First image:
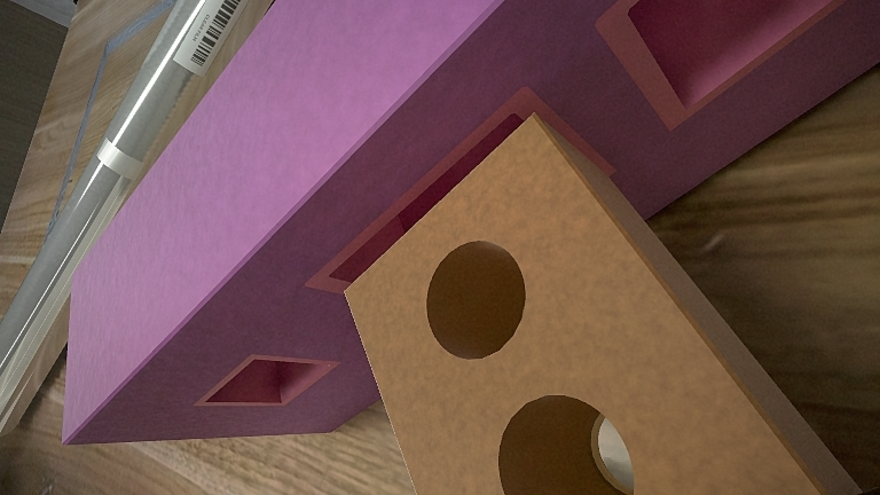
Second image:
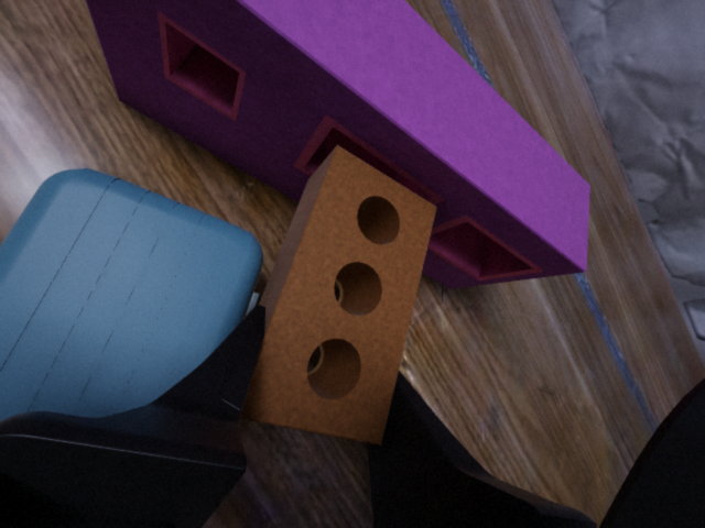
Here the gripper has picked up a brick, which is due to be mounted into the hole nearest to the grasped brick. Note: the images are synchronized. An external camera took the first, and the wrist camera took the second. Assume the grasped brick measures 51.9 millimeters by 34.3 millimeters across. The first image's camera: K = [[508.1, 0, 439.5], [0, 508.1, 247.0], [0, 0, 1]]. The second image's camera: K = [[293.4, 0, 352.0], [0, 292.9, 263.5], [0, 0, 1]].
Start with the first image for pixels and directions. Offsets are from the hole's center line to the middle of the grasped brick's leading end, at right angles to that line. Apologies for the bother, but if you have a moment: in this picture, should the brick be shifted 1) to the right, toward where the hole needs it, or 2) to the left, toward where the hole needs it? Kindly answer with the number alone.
2

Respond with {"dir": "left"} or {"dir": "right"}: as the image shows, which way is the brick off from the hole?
{"dir": "right"}

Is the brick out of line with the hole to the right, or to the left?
right

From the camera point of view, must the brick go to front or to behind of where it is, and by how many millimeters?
To behind, 3.1 mm

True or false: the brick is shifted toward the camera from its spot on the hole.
True

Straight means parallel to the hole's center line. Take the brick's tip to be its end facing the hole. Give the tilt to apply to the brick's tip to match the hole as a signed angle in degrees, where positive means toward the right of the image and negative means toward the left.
+4°

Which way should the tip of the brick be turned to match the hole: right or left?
Right

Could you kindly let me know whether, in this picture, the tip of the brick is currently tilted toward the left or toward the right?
The tip is tilted toward the left.
